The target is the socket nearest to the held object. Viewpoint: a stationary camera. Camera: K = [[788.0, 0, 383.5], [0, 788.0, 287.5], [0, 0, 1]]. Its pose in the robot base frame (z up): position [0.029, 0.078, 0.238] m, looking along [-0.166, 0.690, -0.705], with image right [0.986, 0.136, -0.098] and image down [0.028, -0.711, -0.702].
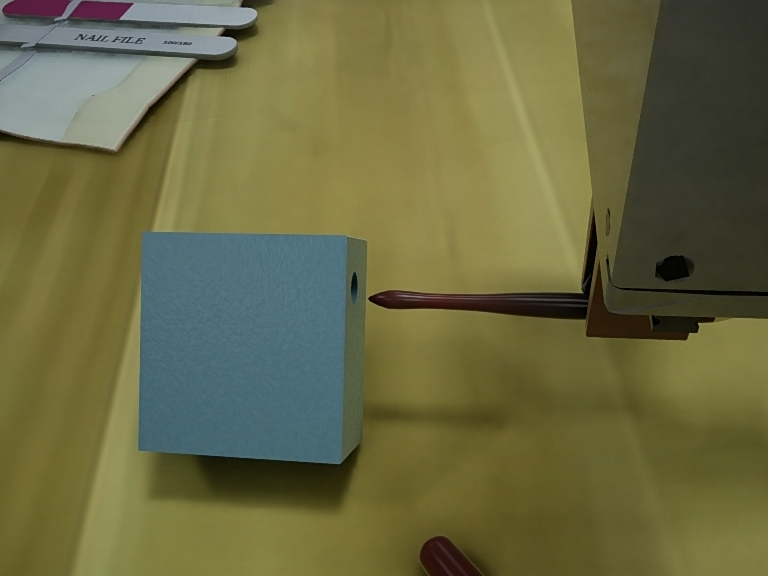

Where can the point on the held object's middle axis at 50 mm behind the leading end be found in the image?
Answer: (539, 305)
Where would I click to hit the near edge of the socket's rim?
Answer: (351, 287)
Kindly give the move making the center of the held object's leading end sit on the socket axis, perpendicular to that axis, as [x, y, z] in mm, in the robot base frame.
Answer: [0.0, 2.8, 1.5]
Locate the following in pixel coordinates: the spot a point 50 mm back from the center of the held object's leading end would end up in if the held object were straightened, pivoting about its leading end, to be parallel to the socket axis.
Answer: (539, 304)
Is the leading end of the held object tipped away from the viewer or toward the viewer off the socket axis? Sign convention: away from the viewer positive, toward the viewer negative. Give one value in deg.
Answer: -2
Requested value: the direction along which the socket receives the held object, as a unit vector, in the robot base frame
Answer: [-1.00, 0.00, 0.00]
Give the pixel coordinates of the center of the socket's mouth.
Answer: (354, 288)
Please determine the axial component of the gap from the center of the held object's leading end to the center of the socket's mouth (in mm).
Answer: 4.3 mm
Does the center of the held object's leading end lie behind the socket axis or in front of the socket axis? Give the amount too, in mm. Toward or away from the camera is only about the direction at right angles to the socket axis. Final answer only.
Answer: In front, 0.9 mm
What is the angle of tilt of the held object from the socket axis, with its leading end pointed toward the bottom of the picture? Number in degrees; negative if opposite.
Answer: 0
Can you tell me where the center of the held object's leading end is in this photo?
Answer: (367, 298)
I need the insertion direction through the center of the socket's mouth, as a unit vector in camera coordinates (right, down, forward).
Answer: [-0.99, -0.03, 0.17]
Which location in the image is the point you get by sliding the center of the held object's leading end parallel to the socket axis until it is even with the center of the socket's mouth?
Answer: (353, 298)
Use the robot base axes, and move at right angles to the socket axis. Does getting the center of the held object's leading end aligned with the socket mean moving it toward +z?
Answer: Yes
